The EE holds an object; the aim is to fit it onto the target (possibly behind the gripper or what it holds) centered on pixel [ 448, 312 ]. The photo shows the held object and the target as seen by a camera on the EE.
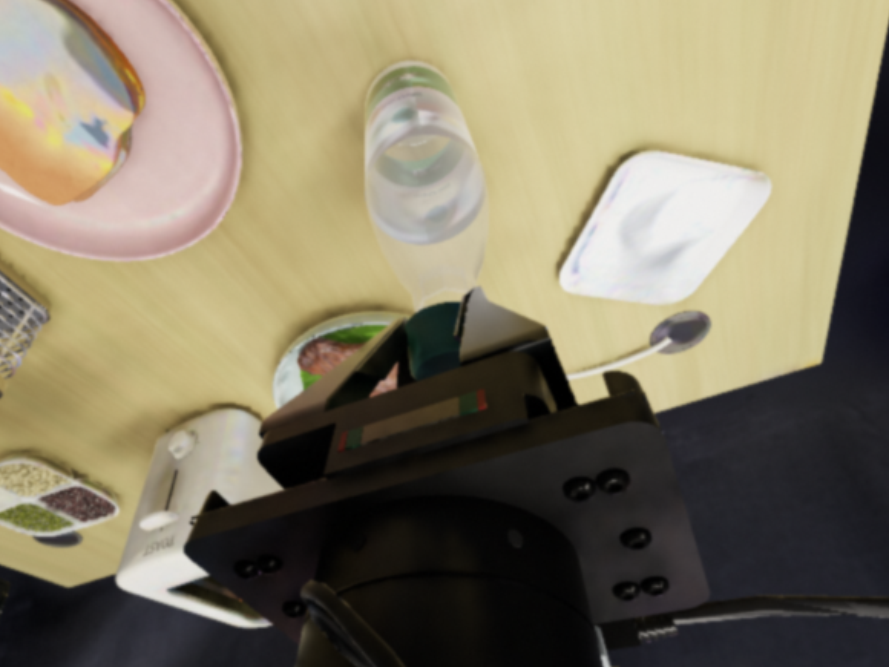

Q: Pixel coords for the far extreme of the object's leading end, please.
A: (450, 350)
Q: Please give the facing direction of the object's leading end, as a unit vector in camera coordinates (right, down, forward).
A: [-0.10, -0.81, 0.58]
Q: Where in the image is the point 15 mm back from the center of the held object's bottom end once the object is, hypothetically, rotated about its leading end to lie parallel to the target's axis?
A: (451, 357)
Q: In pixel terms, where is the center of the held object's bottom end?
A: (446, 328)
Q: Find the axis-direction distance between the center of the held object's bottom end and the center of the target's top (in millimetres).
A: 8.4 mm
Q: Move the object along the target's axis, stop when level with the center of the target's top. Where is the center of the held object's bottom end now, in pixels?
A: (444, 313)
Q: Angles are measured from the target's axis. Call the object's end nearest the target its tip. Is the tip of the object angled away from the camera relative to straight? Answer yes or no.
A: no
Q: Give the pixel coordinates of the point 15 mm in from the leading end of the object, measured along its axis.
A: (452, 362)
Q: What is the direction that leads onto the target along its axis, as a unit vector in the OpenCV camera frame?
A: [-0.08, -0.68, 0.72]
